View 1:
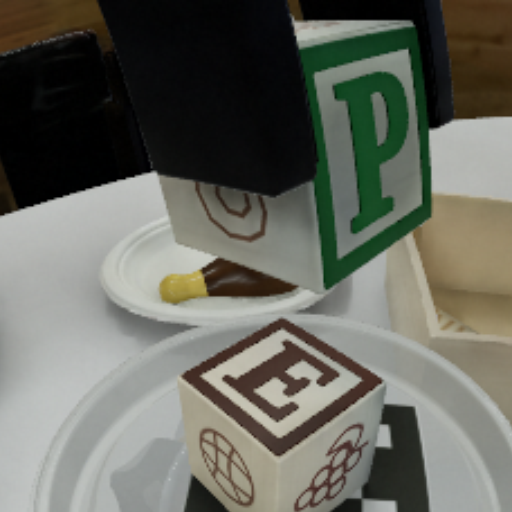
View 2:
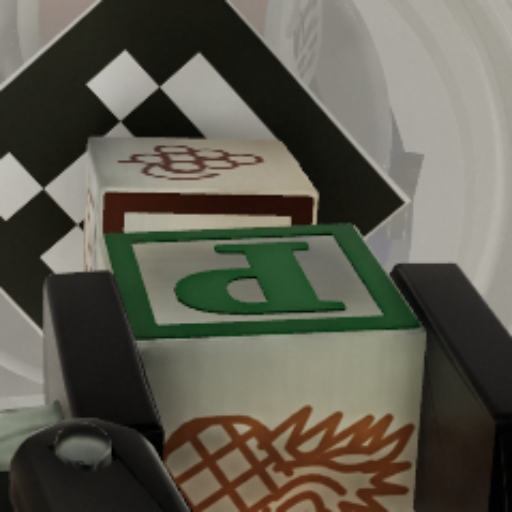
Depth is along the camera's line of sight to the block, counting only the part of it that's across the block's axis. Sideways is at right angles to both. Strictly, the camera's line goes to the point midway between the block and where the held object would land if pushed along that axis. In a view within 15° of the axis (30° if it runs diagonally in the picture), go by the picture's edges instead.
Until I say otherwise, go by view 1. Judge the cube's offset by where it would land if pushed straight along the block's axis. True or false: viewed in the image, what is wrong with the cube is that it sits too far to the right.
True
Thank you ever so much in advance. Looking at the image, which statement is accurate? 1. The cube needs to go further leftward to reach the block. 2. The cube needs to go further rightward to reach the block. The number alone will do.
1
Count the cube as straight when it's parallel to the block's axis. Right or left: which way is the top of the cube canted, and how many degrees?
Left, 4 degrees
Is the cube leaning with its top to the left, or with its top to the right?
Top to the left
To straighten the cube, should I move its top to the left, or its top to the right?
Top to the right
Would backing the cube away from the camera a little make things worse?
No
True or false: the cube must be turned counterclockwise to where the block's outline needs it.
False
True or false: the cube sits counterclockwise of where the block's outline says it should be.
True.
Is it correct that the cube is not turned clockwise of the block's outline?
Yes
